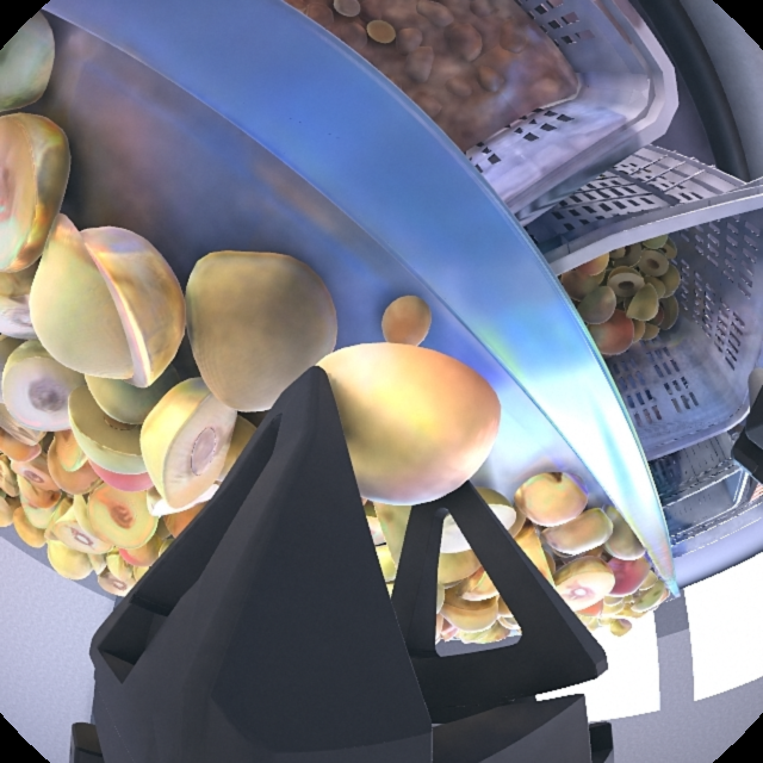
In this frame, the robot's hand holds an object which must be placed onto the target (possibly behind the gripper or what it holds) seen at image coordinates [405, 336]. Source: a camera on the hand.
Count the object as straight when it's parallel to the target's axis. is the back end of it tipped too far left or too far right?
left

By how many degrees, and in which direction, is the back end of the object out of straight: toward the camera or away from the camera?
5.6°, away from the camera

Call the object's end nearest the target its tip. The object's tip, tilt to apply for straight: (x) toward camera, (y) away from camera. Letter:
y

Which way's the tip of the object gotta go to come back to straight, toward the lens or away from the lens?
Away
